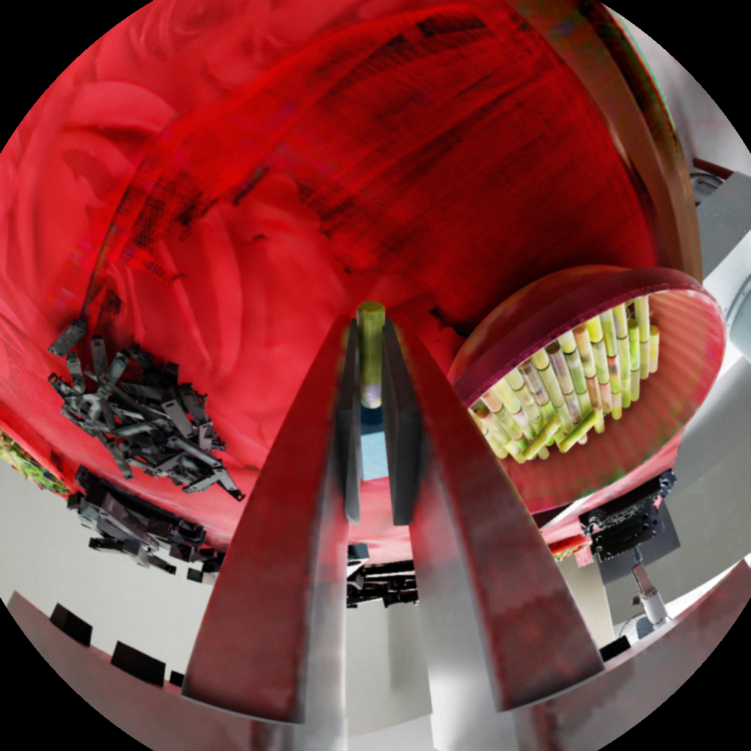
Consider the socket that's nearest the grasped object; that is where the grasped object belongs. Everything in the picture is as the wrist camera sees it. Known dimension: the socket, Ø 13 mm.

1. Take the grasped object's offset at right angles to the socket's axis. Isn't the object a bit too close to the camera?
No
